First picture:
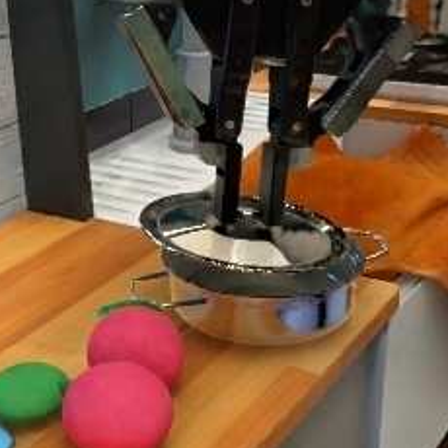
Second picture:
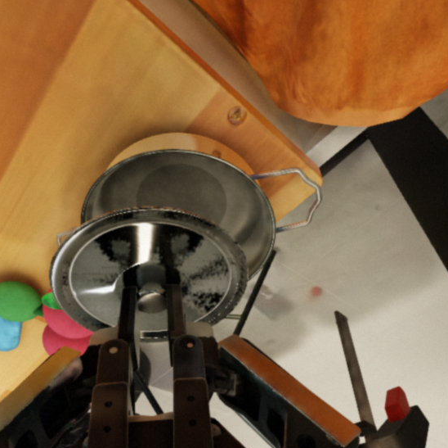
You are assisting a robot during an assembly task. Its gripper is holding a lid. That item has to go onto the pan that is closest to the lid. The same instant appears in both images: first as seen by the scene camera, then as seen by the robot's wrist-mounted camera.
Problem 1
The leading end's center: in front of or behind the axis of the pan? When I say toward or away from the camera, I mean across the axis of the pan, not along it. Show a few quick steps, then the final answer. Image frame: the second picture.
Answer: The second picture: leading end at (151, 283), pan at (178, 239)
The first picture: leading end at (242, 232), pan at (261, 252)
Let g be the gap along the axis, d the offset away from the second picture's camera, and s the offset to the right in the second picture
s ≈ -10.8 mm
In the second picture it looks 23.8 mm out along the axis: 0.66 g + 0.75 d + 0.03 s = 23.8
In the first picture it looks 9.3 mm out along the axis: 0.91 g - 0.4 d + 0.04 s = 9.3
Solving: g = 17.9 mm, d = 16.4 mm
Answer: Behind
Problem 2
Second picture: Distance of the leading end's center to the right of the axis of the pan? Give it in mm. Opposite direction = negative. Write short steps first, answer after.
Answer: Leading end at (151, 283), pan at (178, 239)
Gap along the axis ≈ 17.9 mm
Pushed straight on, it lands at (155, 259)
Its miss has a component of 20.4 px to the left
Scale that way ≈ 1.9 px/mm
Offset = 20.4 / 1.9 = 10.7 mm
Answer: -10.7
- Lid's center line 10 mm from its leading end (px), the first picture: (245, 213)
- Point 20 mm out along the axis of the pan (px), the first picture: (262, 215)
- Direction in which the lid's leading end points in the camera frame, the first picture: [-0.06, 0.93, 0.36]
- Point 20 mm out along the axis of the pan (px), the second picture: (175, 266)
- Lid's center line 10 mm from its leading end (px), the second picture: (152, 298)
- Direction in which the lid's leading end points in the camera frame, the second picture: [-0.09, -0.73, 0.68]
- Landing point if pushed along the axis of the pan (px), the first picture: (241, 266)
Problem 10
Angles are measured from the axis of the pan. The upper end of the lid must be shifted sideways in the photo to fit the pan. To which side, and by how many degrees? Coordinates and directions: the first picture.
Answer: Left, 7°
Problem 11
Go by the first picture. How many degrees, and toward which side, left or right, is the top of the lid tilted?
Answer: 7 degrees, right
